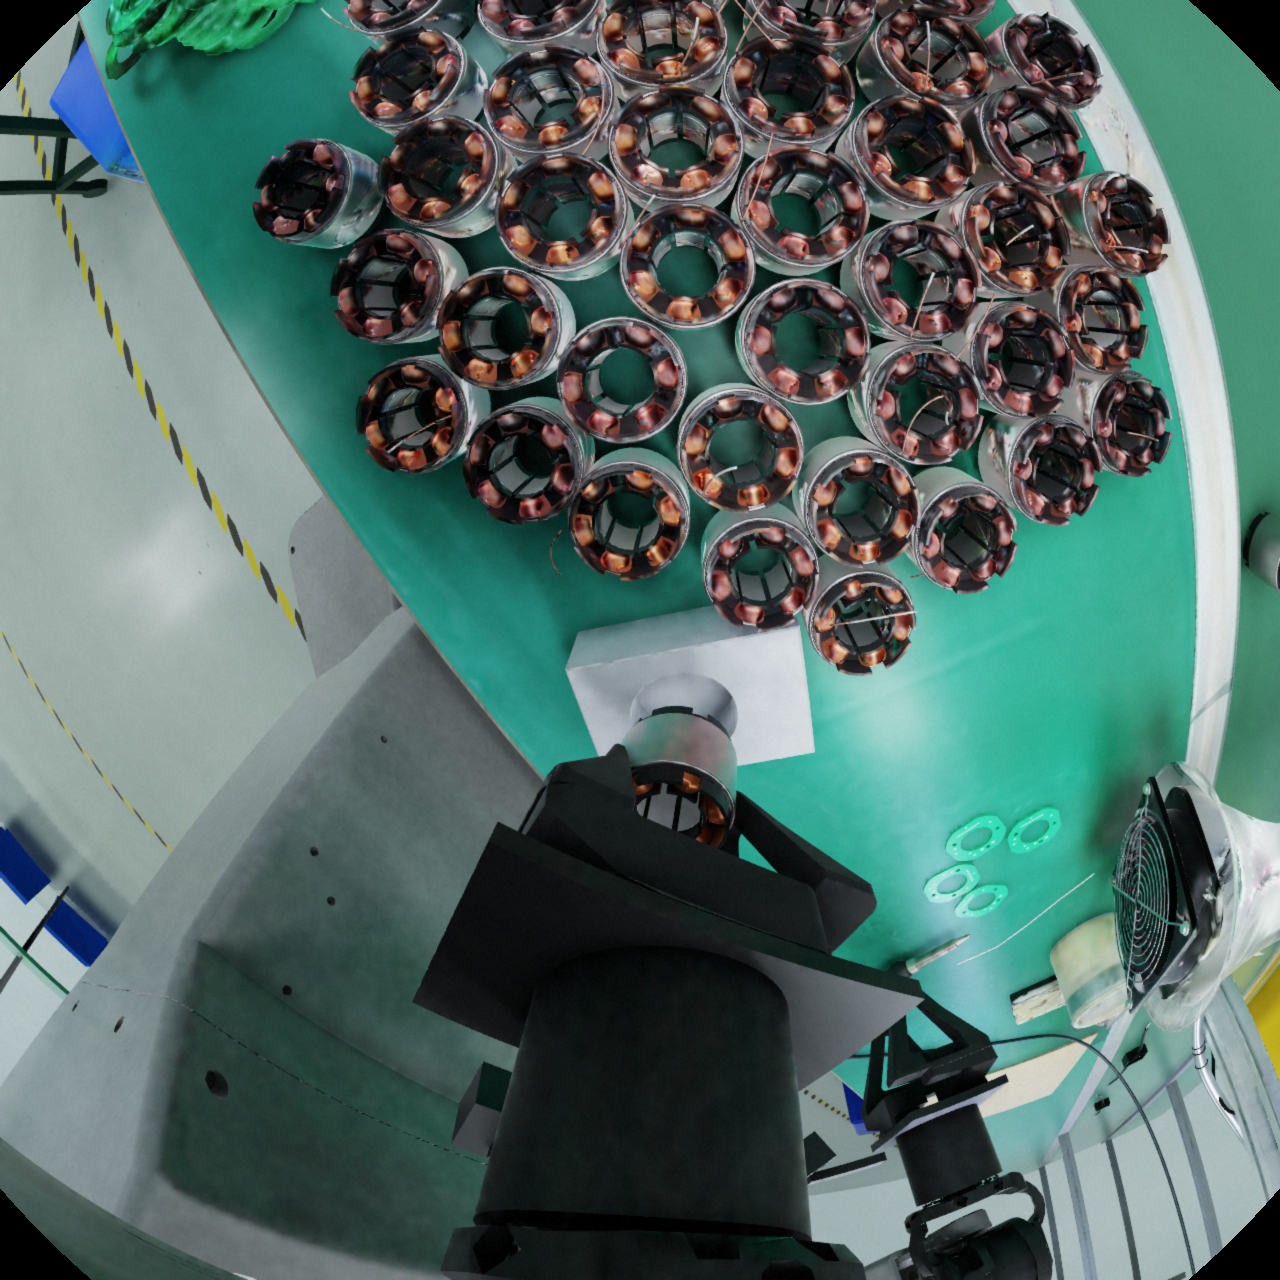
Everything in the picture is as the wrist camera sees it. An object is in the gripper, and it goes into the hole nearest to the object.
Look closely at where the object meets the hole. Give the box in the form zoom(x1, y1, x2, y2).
zoom(550, 630, 840, 920)
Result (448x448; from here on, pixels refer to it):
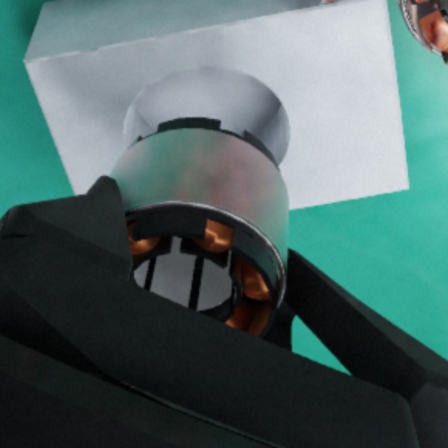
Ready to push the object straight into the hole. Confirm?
Not yet. Tilt the object's back end 4° to the right, pivoting on its leading end. Move the object 1.3 mm to the right and 6.4 mm further from the camera. Then guide it straight in.
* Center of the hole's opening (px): [206, 135]
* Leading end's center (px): [200, 185]
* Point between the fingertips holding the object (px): [188, 235]
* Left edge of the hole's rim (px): [123, 133]
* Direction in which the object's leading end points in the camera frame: [0.15, -0.46, 0.88]
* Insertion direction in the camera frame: [0.08, -0.49, 0.87]
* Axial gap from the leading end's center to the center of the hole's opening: 29.0 mm
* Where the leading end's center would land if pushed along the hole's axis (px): [202, 117]
